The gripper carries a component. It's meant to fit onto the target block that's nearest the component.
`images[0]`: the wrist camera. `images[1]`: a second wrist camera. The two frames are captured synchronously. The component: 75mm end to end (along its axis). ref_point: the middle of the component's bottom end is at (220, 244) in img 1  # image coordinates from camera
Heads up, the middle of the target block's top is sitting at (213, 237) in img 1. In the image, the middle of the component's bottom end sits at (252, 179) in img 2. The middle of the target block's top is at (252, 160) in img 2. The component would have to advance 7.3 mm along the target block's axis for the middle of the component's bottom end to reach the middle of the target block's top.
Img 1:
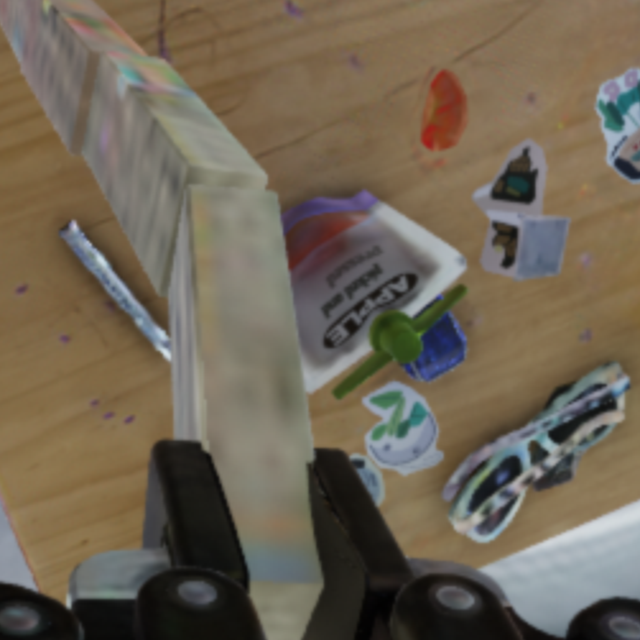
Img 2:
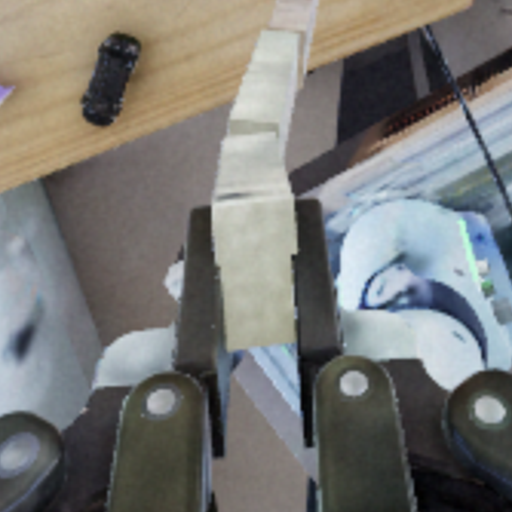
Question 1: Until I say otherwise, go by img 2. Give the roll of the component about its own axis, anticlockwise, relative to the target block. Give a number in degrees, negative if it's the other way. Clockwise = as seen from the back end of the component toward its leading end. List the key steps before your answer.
Across its leading end, its midline runs from (225, 182) to (279, 176)
Matched to the target block, that would run from (225, 178) to (279, 180)
So it's rolled about 8° anticlockwise
=> 8
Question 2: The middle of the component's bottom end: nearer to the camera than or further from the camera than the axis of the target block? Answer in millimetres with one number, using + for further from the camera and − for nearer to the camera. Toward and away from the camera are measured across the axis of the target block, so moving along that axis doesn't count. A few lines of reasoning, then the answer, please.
Img 2: leading end at (252, 179), target block at (252, 160)
Img 1: leading end at (220, 244), target block at (213, 237)
Let g be the gap along the axis, d the offset away from img 2's camera, and s the offset to the right in img 2
s ≈ 1.5 mm
In img 2 it looks 5.0 mm out along the axis: 0.52 g + 0.86 d - 0.01 s = 5.0
In img 1 it looks 1.7 mm out along the axis: 0.48 g - 0.48 d - 0.73 s = 1.7
Solving: g = 7.3 mm, d = 1.4 mm
=> 1.4
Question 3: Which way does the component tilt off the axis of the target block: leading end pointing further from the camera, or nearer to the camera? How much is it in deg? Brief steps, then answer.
Leading end at (252, 179)
50 mm back along its center line: (256, 234)
If it were straight, that would be at (219, 309)
The difference has a component of 70.9 px nearer to the camera
At about 4.07 px/mm, that's 70.9 / 4.07 = 17.4 mm
Its back end leans asin(17.4 / 50) = 20° that way, so its leading end points further from the camera
=> further, 20°
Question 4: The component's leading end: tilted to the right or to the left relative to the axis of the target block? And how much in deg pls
left, 4°
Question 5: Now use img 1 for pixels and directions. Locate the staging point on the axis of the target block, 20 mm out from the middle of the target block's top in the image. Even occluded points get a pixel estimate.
(248, 286)
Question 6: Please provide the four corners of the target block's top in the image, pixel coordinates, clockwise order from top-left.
(187, 164), (270, 175), (237, 306), (156, 298)
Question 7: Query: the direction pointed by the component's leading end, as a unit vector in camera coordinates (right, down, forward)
[0.04, -0.73, 0.69]
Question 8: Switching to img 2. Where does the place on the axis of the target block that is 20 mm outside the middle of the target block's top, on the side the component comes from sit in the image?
(241, 200)
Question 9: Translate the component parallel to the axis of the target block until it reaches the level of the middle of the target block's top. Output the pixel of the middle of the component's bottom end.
(256, 165)
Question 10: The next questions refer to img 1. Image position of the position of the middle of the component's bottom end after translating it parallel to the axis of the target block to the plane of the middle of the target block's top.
(208, 227)
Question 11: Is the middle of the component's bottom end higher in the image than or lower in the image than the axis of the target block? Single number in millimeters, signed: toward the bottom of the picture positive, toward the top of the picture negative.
-1.8
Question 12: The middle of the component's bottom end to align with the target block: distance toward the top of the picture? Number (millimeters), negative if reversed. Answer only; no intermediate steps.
-1.8
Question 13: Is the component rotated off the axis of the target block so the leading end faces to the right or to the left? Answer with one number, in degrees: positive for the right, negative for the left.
11
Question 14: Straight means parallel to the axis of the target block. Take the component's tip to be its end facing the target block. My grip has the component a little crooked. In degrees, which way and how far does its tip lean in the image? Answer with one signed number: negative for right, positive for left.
-11°
